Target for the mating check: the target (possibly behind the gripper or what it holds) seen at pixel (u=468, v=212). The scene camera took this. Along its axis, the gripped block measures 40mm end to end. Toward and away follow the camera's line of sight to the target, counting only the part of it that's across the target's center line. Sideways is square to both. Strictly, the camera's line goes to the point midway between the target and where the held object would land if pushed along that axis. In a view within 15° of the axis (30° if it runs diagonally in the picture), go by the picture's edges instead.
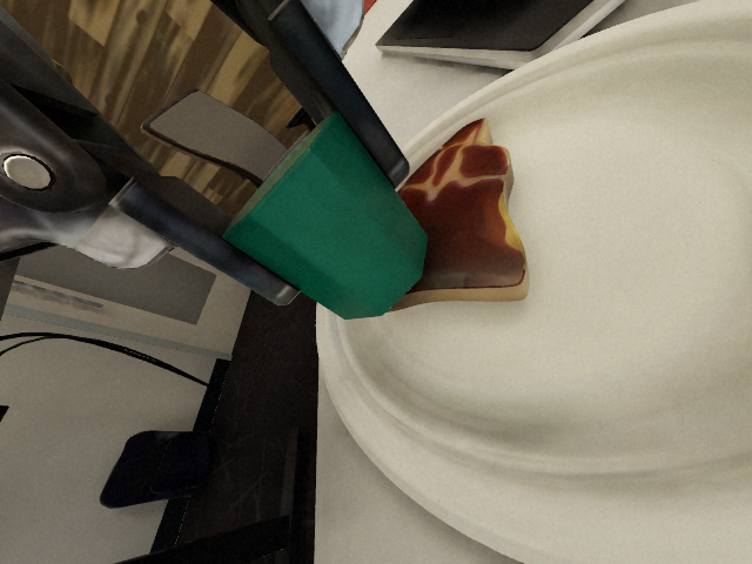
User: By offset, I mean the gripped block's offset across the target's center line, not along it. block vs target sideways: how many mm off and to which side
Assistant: 34.5 mm, left
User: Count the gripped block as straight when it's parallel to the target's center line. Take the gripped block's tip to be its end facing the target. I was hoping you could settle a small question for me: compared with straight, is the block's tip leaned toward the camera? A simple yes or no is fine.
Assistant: Yes
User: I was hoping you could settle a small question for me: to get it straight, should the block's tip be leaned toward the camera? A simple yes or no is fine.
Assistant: No
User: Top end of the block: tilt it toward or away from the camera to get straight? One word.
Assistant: toward
